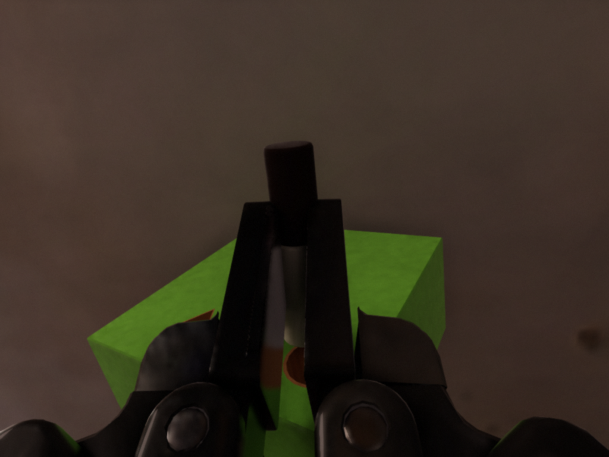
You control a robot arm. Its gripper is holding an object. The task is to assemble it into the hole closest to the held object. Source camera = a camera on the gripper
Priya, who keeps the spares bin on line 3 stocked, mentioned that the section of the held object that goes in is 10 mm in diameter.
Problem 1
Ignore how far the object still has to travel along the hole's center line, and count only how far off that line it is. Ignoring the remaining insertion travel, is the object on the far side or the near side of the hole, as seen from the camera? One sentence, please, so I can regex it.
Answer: It is on the far side.
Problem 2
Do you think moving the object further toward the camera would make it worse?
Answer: No
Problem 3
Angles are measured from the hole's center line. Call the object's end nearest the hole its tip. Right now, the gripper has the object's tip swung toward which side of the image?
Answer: Left
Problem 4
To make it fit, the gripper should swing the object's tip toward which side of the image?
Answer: Right
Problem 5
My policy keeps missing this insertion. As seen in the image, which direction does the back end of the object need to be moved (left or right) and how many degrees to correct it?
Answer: Left, 7 degrees
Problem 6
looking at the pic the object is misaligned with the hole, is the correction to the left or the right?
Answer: to the right
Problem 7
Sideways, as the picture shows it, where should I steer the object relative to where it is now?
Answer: Further right
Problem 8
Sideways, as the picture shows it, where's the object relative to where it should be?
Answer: Too far left
